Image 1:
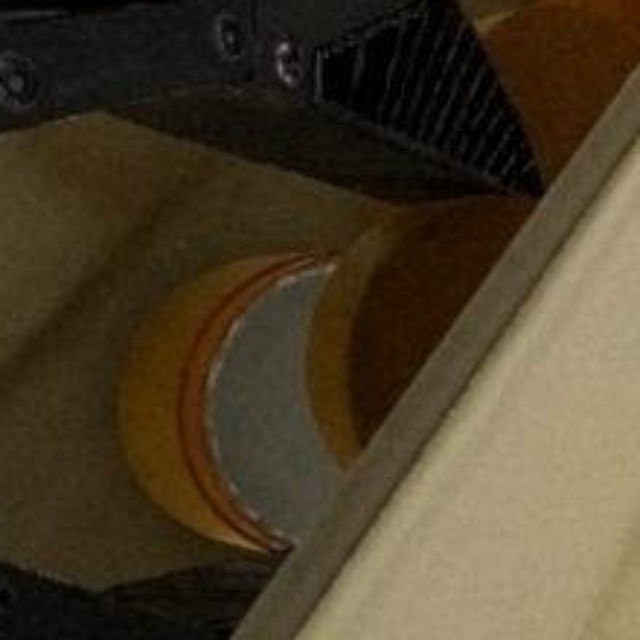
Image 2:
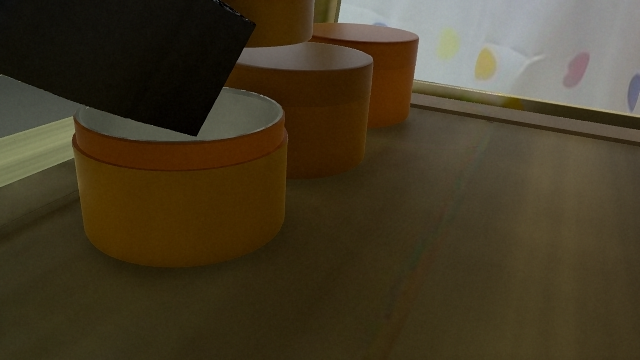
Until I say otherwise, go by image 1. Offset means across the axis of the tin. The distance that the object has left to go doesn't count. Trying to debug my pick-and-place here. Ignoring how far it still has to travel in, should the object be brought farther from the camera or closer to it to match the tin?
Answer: Closer

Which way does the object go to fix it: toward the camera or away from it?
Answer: Toward the camera, 6 mm.

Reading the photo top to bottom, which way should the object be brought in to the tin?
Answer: Toward the bottom

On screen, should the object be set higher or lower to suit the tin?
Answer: lower
